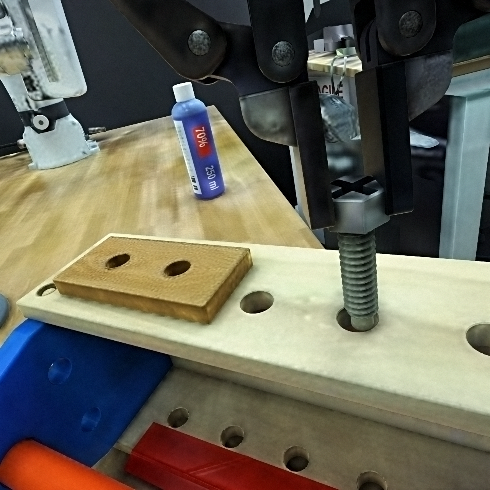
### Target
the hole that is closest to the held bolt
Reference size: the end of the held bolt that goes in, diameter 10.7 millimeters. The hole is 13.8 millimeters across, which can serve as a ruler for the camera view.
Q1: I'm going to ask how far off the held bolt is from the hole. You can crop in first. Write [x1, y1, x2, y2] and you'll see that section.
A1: [290, 210, 450, 370]
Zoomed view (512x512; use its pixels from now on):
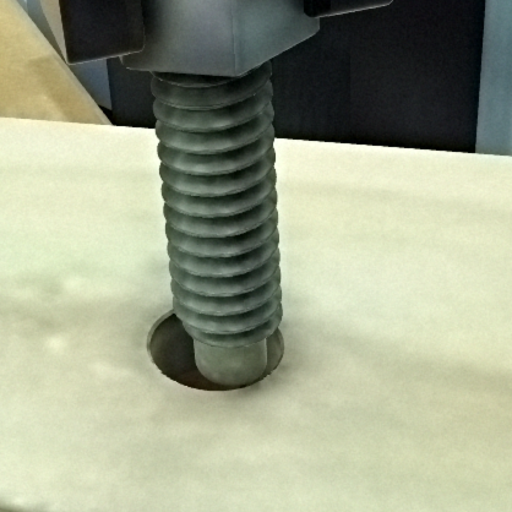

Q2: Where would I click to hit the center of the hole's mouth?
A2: [214, 343]

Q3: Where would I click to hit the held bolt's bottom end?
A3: [231, 364]

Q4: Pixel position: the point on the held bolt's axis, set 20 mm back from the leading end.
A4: [220, 214]

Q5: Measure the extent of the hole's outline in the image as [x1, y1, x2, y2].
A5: [149, 302, 280, 388]

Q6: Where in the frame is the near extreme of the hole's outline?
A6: [216, 389]

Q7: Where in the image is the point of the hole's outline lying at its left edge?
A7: [149, 344]

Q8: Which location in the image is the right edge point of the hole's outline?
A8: [281, 343]

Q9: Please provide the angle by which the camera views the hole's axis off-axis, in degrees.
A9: 48

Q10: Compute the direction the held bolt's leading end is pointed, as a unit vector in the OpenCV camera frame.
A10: [0.20, 0.85, 0.48]

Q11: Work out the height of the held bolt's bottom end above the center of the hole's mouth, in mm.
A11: 0

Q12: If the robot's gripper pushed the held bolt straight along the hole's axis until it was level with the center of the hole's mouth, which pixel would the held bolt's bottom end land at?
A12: [231, 367]

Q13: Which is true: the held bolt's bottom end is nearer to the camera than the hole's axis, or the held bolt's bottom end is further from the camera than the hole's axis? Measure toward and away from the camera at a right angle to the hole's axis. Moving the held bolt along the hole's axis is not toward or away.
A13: nearer

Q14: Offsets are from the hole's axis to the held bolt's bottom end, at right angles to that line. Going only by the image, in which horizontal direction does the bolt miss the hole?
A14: Rightward

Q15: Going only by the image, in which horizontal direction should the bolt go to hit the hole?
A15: Leftward
